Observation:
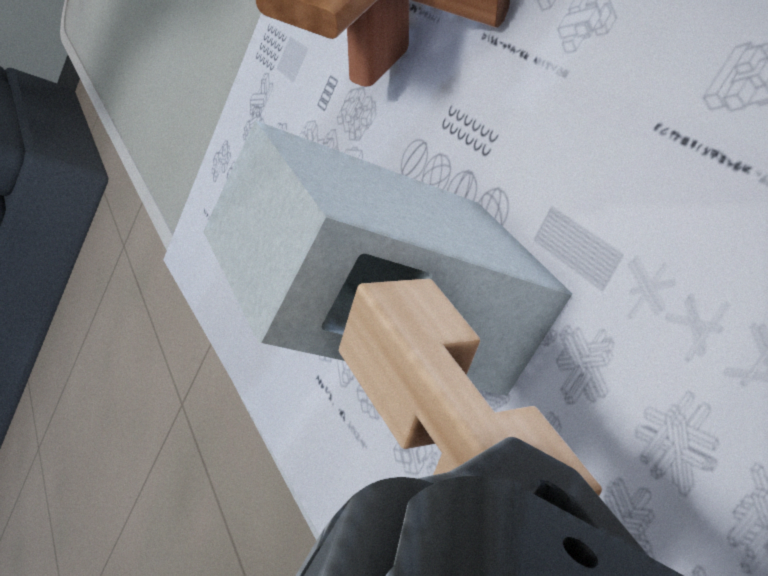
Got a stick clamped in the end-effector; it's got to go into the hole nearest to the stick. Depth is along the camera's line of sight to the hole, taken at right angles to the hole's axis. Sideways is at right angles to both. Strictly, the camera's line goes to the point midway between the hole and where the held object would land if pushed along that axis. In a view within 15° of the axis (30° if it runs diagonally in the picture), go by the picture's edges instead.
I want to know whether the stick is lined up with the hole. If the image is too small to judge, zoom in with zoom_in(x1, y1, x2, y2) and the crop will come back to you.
zoom_in(210, 210, 500, 500)
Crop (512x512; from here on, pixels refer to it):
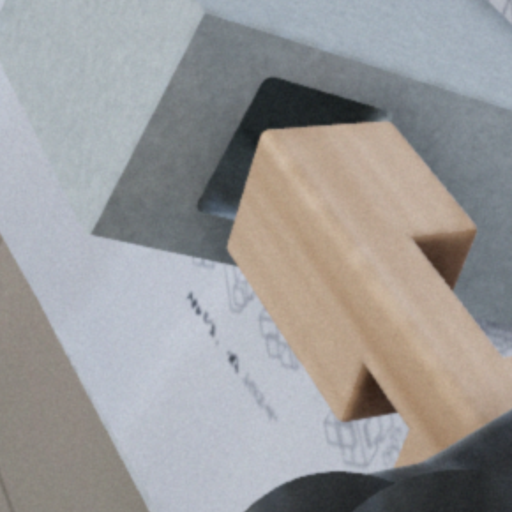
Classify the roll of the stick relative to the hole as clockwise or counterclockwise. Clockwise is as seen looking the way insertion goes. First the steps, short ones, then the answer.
Across its leading end, its midline runs from (240, 189) to (370, 176)
Matched to the hole, that would run from (247, 171) to (362, 193)
So it's rolled about 16° counterclockwise
Final answer: counterclockwise
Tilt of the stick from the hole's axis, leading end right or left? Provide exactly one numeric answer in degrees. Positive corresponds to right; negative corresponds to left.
0
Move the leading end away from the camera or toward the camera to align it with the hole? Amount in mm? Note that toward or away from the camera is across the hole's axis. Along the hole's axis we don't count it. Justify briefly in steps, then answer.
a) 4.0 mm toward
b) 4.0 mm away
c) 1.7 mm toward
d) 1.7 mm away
Leading end at (307, 182), hole at (295, 161)
Gap along the axis ≈ 6.5 mm
Pushed straight in, it lands at (287, 154)
Its miss has a component of 10.0 px toward the camera
Scale that way ≈ 6.02 px/mm
Offset = 10.0 / 6.02 = 1.7 mm
Final answer: d
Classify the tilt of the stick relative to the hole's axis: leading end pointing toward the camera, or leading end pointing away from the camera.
toward
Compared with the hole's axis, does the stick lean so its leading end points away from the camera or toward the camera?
toward
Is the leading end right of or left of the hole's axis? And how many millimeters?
0.4 mm left
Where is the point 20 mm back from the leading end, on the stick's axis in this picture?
(384, 290)
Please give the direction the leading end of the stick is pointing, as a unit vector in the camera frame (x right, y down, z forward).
[-0.45, -0.59, 0.67]
